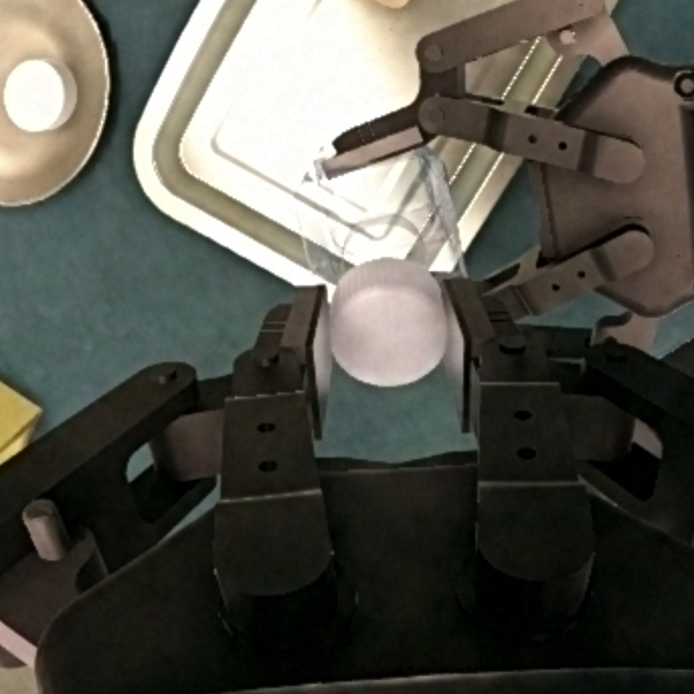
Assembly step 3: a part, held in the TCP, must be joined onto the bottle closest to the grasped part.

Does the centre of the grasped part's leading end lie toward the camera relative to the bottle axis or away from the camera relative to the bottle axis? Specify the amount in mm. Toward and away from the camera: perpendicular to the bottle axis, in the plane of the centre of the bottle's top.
Away, 8.2 mm
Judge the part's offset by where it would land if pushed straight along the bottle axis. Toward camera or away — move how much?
8.2 mm toward the camera.
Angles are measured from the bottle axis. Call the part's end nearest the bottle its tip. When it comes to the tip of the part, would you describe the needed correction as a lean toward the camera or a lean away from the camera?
Away
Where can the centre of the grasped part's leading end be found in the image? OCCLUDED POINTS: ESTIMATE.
[387, 307]
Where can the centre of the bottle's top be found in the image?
[383, 250]
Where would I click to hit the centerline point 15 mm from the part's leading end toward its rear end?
[389, 338]
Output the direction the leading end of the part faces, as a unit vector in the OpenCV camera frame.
[-0.04, -0.40, 0.92]
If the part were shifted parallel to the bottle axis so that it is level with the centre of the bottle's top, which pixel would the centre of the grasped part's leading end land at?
[384, 276]
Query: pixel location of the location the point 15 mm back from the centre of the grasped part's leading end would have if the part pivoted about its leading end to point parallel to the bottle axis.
[389, 330]
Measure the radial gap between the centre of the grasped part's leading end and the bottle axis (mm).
8.2 mm
